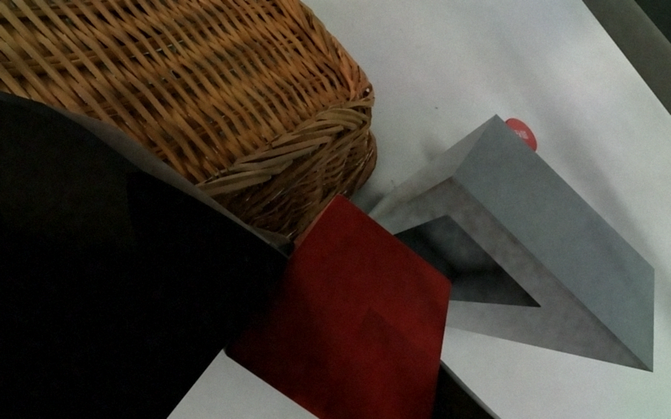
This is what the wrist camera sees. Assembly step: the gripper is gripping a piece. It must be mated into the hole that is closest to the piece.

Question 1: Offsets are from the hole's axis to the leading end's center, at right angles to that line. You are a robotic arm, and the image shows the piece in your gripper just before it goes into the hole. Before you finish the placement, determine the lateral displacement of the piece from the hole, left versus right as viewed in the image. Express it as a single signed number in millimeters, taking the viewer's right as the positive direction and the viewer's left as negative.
-31.6 mm
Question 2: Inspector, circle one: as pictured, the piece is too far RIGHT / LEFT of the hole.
Left
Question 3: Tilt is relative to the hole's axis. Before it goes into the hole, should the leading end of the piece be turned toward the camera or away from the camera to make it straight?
toward
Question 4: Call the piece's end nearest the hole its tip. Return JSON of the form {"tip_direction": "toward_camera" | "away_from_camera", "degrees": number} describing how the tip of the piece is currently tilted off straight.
{"tip_direction": "away_from_camera", "degrees": 8}
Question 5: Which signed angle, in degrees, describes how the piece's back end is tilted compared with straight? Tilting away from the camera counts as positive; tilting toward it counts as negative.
-8°
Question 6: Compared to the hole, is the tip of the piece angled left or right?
Left.
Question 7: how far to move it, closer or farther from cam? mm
farther, 16.4 mm
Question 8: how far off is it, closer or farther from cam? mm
closer, 16.4 mm
